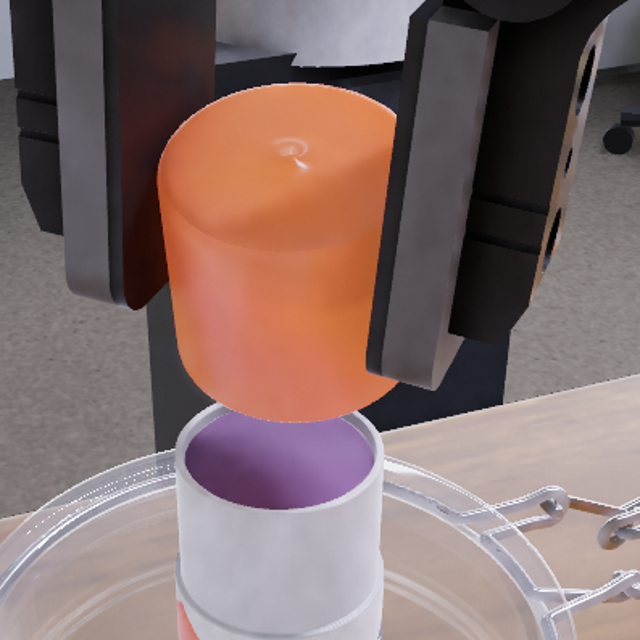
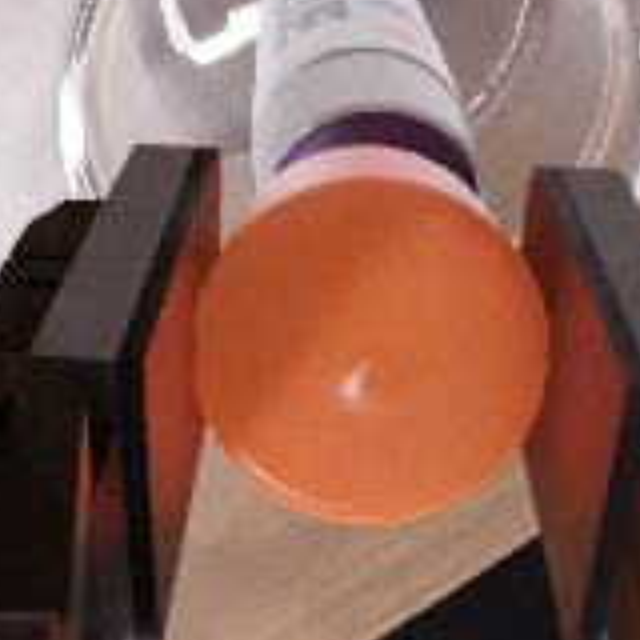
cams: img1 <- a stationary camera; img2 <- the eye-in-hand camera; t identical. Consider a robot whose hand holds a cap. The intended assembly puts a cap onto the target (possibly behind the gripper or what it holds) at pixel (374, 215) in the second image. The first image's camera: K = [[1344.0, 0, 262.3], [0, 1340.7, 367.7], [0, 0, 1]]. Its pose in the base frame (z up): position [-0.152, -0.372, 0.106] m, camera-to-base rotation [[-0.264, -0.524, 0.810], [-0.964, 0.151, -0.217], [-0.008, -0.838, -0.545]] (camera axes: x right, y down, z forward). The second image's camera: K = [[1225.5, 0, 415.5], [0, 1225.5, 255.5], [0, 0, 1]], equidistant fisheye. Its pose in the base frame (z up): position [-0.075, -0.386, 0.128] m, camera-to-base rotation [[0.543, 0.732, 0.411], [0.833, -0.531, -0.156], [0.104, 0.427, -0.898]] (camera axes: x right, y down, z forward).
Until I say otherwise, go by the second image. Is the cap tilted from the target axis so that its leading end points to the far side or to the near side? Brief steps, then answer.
Leading end at [365, 291]
20 mm back along its center line: [370, 344]
If it were straight, that would be at [382, 407]
The difference has a component of 58.8 px to the near side
At about 10.99 px/mm, that's 58.8 / 10.99 = 5.4 mm
Its rear end leans asin(5.4 / 20) = 16° that way, so its leading end points to the far side
Final answer: Far side
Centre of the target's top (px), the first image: [279, 448]
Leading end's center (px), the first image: [297, 330]
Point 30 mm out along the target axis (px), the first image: [279, 223]
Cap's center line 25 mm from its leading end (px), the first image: [290, 157]
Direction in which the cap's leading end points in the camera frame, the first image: [0.05, 0.66, 0.75]
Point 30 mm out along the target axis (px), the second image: [400, 359]
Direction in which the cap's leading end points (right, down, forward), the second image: [-0.06, -0.17, 0.98]
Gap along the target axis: 16.6 mm
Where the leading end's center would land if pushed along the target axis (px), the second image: [354, 220]
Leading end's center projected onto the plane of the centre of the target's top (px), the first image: [297, 449]

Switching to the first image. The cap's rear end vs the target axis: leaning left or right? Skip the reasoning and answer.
Left

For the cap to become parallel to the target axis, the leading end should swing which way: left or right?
Left
